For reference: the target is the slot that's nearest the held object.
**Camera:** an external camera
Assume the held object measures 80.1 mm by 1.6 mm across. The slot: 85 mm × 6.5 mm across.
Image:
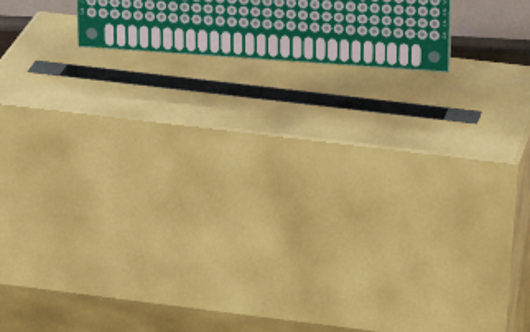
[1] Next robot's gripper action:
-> Swing the held object's tail end 2.2° right, pivoting on its leading end. Move the held object 14.7 mm away from the camera. Then push it straight in.
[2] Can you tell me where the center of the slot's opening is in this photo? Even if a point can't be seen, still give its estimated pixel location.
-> (252, 91)
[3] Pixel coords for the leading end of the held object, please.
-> (262, 58)
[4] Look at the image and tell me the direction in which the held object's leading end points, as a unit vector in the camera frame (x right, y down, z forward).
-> [0.00, 0.91, 0.40]
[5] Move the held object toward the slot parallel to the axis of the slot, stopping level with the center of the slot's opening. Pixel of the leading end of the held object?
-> (259, 117)
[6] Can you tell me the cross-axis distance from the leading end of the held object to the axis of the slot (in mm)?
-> 14.8 mm
